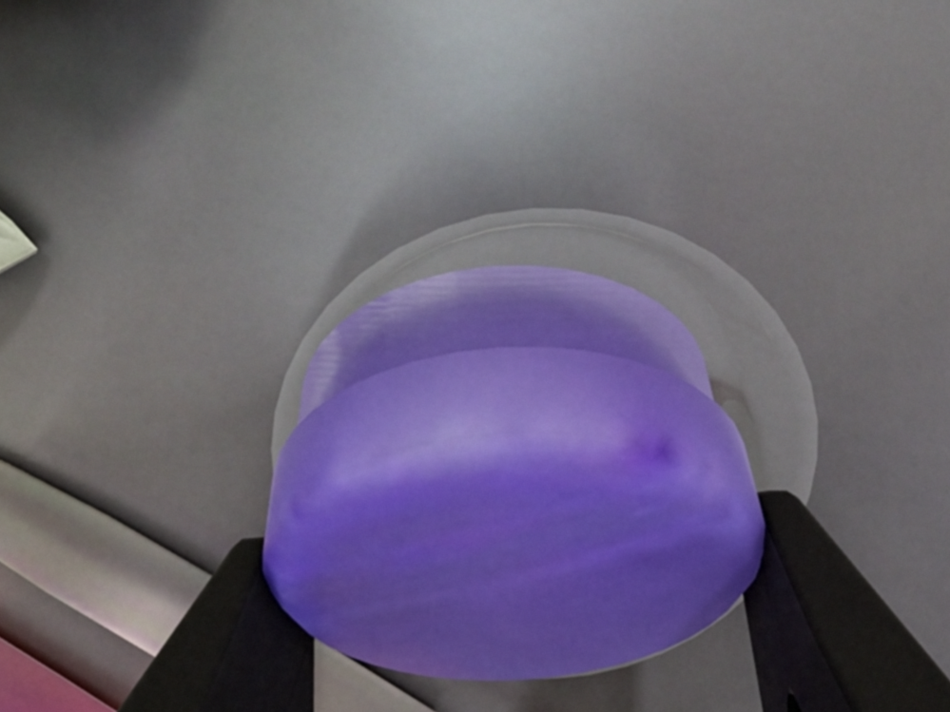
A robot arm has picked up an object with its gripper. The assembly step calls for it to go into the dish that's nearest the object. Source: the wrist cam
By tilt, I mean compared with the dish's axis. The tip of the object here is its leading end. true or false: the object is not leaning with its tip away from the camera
true
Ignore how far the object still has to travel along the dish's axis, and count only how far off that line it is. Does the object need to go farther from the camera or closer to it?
Farther from the camera, by 14 mm.
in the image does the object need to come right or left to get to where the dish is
right
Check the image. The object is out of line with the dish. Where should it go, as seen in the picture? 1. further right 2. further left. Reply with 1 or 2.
1
